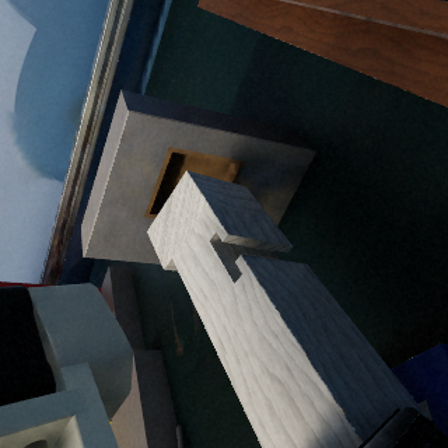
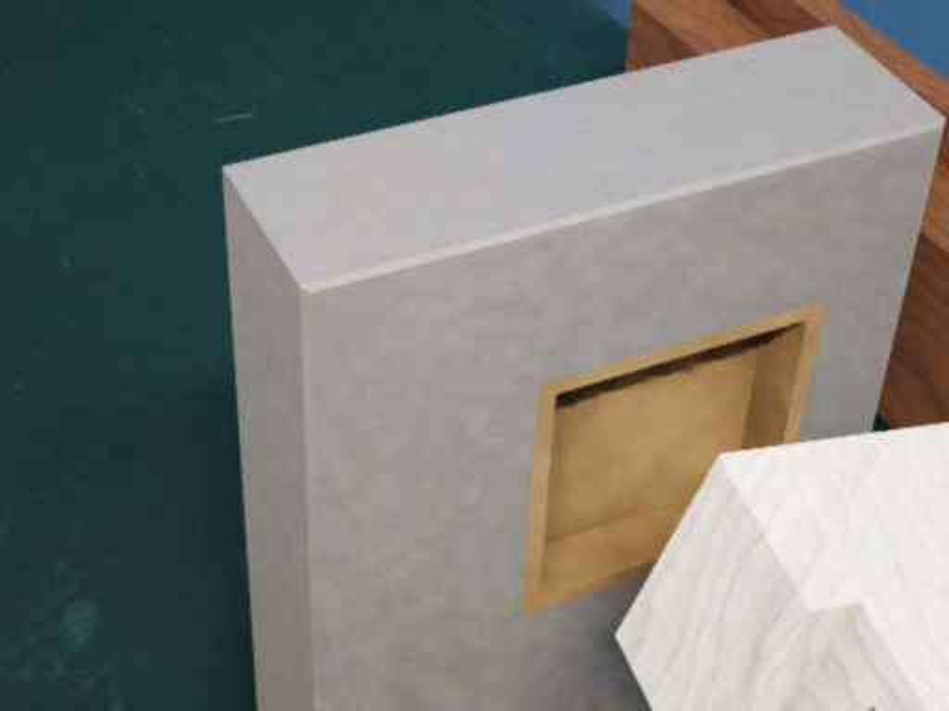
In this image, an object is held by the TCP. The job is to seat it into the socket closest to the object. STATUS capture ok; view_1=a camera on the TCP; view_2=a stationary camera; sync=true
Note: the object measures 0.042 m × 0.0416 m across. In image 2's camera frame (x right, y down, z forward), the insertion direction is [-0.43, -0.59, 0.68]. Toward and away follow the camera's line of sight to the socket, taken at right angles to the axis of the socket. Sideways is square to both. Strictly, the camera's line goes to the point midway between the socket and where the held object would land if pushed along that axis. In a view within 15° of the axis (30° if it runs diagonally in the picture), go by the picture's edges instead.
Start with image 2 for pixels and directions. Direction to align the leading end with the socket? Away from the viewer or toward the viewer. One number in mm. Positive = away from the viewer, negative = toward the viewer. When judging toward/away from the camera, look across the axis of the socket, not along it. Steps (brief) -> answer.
Image 2: leading end at (783, 529), socket at (669, 462)
Image 1: leading end at (197, 208), socket at (194, 189)
Let g be the gap along the axis, d the offset away from image 2's camera, and s the offset to the right in image 2
s ≈ 6.9 mm
In image 2 it looks 17.7 mm out along the axis: 0.81 g + 0.59 d - 0.01 s = 17.7
In image 1 it looks -3.2 mm across the axis (right is positive): 0.99 d + 0.14 s = -3.2
Solving: g = 25.0 mm, d = -4.2 mm
Final answer: 4.2

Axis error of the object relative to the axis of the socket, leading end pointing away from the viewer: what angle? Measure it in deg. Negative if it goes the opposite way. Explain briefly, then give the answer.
If it were straight, the object would be seen about 57° from end-on
It's seen about 64° from end-on
Its rear end leans 64 - 57 = 7° away from the viewer, so its leading end points toward the viewer
Final answer: -7

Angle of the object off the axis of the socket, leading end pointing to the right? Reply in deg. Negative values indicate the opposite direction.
8

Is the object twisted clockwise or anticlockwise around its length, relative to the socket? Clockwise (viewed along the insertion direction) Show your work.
Across its leading end, its midline runs from (663, 549) to (896, 511)
Matched to the socket, that would run from (655, 565) to (905, 494)
So it's rolled about 11° clockwise
Final answer: Clockwise
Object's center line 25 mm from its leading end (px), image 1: (217, 242)
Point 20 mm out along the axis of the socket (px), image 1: (204, 209)
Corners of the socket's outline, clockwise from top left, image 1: (172, 152), (240, 164), (214, 222), (149, 213)
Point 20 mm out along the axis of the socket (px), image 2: (737, 547)
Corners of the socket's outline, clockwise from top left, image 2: (555, 394), (807, 319), (767, 521), (538, 599)
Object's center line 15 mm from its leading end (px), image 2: (833, 613)
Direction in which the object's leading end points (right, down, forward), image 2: [-0.37, -0.73, 0.58]
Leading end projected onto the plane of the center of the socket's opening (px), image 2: (694, 422)
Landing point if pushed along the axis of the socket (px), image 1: (185, 182)

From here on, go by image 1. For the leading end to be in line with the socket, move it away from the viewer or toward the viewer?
Away
